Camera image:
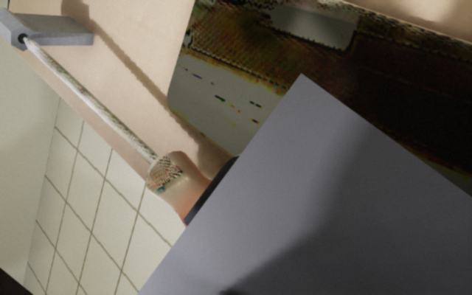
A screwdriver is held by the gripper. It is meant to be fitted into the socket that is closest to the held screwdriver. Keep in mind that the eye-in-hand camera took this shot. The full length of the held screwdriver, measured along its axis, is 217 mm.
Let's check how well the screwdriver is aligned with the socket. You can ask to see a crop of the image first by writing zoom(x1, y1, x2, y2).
zoom(0, 0, 100, 100)
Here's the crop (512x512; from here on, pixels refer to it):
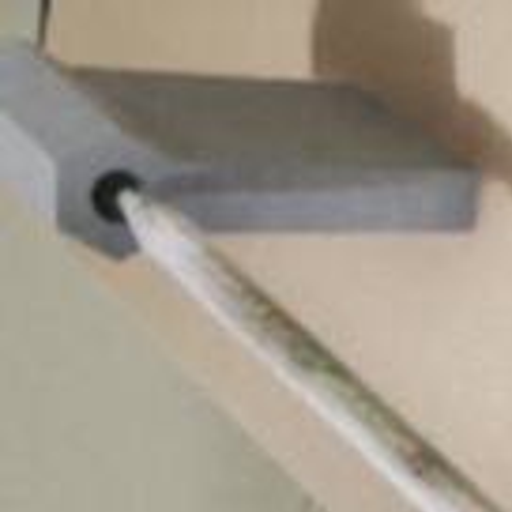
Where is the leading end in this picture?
[127, 197]
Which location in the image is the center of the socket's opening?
[119, 197]
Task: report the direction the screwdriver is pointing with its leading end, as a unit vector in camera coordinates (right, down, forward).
[-0.69, -0.54, 0.48]
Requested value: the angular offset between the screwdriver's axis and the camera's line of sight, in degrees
34°
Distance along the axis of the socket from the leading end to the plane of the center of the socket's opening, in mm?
1.7 mm
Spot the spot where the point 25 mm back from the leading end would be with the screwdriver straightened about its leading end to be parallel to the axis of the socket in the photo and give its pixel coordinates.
[209, 275]
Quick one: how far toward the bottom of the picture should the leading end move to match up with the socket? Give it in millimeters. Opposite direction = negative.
0.4
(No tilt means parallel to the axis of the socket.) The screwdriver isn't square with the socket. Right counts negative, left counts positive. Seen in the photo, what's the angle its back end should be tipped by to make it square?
5°
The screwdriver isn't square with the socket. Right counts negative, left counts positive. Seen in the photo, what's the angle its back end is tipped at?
-5°
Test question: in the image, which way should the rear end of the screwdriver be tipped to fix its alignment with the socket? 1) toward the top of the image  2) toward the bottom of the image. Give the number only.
1
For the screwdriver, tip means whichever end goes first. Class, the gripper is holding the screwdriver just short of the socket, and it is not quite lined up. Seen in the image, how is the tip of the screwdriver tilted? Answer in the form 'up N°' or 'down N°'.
up 8°
